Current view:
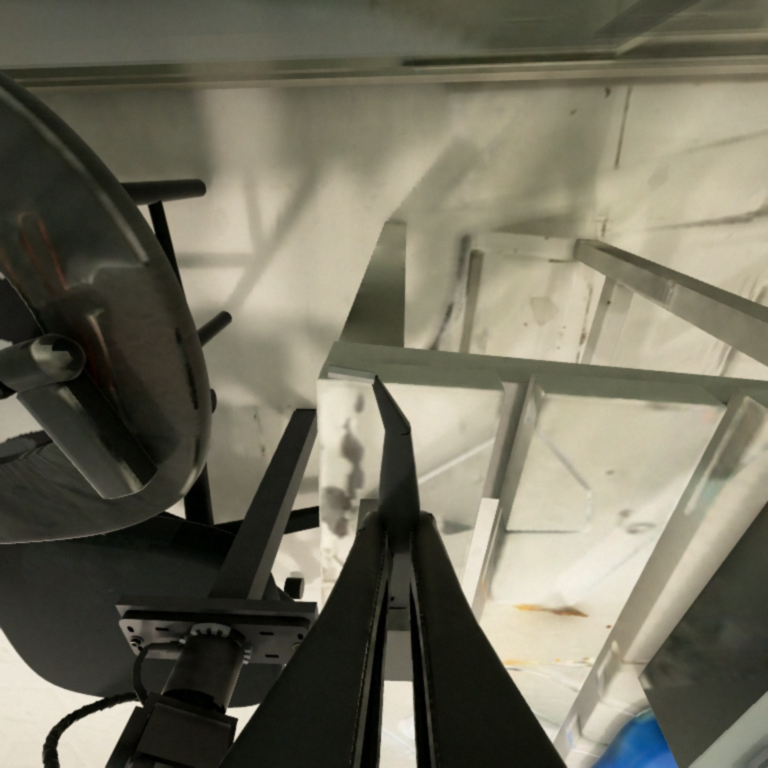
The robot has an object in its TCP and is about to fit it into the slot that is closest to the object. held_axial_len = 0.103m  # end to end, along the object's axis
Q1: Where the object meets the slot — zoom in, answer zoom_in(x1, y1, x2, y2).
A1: zoom_in(330, 490, 480, 640)
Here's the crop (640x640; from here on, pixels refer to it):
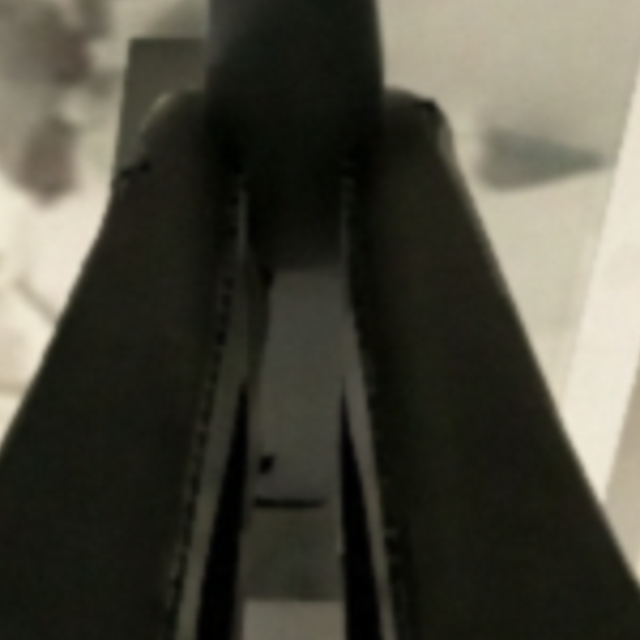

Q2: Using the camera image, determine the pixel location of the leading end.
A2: (298, 486)

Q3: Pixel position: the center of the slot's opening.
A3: (267, 487)

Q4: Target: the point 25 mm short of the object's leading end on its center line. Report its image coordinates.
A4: (295, 357)

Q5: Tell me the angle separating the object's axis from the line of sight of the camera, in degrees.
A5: 17

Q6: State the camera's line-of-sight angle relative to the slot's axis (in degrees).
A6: 34

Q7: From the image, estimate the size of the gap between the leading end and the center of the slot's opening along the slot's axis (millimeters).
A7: 3

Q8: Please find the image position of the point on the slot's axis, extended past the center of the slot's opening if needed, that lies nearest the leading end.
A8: (267, 464)

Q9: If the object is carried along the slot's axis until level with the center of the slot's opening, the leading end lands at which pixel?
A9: (298, 509)

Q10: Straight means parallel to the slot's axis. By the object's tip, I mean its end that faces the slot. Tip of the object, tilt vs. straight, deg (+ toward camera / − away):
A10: -17°

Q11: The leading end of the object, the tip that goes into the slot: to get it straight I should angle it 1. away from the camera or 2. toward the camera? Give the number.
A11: 2

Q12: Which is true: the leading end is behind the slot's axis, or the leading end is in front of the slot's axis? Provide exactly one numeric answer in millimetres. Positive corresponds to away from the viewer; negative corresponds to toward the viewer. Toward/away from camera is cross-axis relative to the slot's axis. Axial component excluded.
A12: -2

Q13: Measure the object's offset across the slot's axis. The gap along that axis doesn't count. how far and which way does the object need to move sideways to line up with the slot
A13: 2 mm left

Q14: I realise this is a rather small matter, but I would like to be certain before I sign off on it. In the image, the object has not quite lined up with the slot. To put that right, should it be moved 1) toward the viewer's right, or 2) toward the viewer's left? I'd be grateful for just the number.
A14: 2

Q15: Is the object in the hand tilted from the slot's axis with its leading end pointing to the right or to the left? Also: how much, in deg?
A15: 1 degree right
